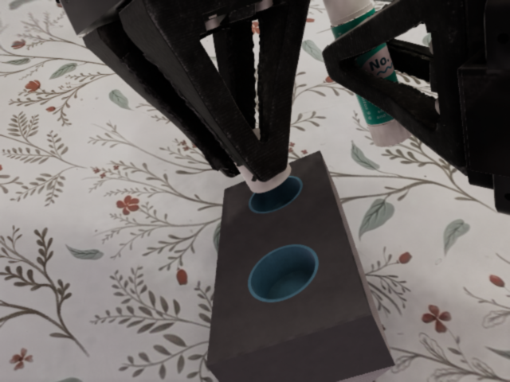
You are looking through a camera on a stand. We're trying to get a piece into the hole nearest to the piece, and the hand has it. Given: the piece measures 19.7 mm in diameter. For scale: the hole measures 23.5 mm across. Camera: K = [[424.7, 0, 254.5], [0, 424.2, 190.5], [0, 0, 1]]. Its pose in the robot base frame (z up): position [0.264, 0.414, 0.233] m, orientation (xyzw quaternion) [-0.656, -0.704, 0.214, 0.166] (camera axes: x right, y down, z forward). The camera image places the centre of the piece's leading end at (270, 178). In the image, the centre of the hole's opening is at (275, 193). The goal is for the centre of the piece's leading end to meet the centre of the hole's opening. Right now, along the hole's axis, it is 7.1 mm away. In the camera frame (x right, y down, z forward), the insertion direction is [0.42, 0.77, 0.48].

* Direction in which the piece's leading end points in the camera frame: [0.47, 0.77, 0.44]

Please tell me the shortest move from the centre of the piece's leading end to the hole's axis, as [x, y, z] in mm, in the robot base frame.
[1.6, -0.8, 0.3]

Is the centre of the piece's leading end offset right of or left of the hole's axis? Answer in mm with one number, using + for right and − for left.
1.4

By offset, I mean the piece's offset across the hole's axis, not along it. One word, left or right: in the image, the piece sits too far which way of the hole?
right

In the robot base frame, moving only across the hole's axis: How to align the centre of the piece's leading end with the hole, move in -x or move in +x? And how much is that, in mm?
1.6 mm +x

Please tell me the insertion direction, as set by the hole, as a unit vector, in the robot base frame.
[0.38, 0.41, -0.83]
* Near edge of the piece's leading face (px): (275, 187)

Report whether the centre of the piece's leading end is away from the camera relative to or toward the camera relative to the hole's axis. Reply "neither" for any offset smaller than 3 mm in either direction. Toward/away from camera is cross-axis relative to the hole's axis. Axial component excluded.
neither

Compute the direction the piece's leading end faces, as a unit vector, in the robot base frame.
[0.39, 0.47, -0.79]

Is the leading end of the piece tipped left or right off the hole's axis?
Right

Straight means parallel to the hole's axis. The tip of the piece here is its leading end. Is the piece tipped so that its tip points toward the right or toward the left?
Its tip points toward the right.
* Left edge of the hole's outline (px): (251, 206)
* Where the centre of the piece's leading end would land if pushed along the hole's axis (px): (277, 191)

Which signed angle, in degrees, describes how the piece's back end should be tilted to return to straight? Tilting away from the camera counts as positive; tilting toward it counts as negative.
-2.3°
